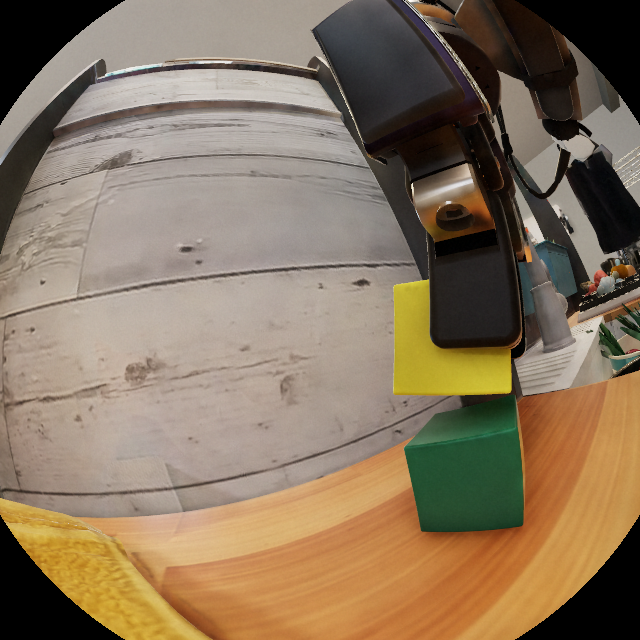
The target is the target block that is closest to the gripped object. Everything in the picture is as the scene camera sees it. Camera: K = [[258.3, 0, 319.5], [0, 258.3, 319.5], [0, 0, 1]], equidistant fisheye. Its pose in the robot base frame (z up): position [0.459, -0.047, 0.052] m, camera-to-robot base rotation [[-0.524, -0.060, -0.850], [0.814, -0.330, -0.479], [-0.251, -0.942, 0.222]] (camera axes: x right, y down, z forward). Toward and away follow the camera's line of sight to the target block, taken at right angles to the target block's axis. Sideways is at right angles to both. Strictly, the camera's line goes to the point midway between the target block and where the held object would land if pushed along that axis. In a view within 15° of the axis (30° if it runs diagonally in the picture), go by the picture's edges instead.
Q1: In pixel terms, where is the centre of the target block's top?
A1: (467, 419)

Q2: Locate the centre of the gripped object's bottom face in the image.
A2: (456, 393)

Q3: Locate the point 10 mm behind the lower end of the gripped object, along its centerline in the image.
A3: (456, 358)

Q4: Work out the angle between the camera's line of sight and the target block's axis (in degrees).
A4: 73

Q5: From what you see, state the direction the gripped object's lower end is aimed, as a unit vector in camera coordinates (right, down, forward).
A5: [-0.06, 0.97, -0.25]

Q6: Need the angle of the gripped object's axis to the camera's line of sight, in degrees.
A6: 89

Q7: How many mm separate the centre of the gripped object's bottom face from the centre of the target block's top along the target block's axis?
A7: 7.9 mm

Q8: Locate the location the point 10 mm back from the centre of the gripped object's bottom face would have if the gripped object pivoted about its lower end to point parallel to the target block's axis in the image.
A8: (447, 360)

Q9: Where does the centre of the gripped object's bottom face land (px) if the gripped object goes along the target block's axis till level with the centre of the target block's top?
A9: (462, 419)

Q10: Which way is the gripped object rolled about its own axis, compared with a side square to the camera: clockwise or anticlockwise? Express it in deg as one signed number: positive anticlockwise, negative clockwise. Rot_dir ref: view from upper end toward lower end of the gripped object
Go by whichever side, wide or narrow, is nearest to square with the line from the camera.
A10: -6

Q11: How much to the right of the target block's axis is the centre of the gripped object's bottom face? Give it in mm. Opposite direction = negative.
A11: -1.4

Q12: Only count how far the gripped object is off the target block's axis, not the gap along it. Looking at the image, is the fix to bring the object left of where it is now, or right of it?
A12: The fix is to bring it right.

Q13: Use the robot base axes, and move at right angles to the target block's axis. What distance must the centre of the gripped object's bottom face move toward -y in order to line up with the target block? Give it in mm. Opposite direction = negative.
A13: -1.4

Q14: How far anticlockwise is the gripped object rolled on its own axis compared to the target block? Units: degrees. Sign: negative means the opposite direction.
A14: 6

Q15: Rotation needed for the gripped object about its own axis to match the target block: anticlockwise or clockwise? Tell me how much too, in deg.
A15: 6 deg clockwise

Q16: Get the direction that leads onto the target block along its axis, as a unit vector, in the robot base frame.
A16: [0.00, 0.00, -1.00]

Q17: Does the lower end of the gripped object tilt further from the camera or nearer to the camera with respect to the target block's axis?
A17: nearer

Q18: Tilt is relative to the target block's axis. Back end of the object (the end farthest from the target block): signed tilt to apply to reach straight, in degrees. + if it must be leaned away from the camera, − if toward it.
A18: -10°

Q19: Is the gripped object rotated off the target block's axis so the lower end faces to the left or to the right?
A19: left

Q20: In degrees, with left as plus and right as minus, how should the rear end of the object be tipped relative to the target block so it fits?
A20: +15°

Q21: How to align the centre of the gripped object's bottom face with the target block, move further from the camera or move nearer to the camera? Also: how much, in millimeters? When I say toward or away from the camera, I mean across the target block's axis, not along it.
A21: 1.0 mm nearer

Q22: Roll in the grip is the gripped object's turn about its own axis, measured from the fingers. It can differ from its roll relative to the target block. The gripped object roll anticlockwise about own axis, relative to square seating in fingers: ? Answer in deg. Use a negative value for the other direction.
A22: 11

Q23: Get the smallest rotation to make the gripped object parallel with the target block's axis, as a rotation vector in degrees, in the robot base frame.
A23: [15, 11, 0]

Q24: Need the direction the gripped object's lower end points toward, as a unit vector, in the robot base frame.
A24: [0.18, -0.25, -0.95]

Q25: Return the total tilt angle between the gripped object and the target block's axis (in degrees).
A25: 18
